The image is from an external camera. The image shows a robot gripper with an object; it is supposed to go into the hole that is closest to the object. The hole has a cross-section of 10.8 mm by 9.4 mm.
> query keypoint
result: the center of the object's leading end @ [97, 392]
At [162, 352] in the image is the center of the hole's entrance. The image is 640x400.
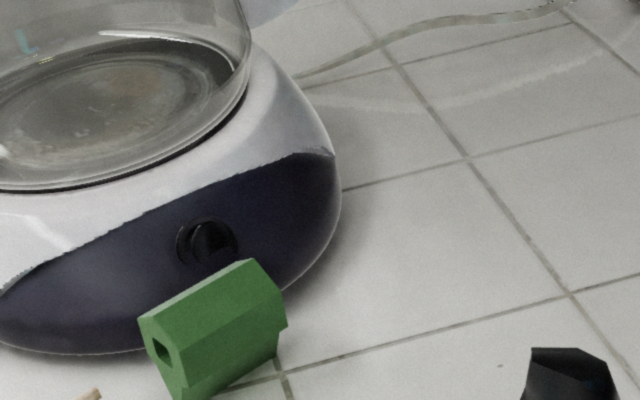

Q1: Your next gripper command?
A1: Turn the object 27° clockwise, as seen from its back end. Then push it straight in.
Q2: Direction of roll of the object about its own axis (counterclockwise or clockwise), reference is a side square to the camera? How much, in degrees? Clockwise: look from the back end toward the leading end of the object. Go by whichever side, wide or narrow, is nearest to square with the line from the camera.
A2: Hard to tell from this view: somewhere between 33° clockwise and 5° clockwise. I'd look again from closer, or from another side.
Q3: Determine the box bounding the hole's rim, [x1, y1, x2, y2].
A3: [150, 335, 174, 370]
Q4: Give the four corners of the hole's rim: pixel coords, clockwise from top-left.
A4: [150, 335], [167, 349], [174, 370], [157, 356]
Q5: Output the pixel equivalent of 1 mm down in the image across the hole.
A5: 3.0
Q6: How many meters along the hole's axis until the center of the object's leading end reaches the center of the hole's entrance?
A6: 0.025 m
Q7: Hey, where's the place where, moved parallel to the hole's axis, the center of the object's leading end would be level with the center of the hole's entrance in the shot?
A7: [162, 353]
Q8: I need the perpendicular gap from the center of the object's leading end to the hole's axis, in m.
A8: 0.000 m
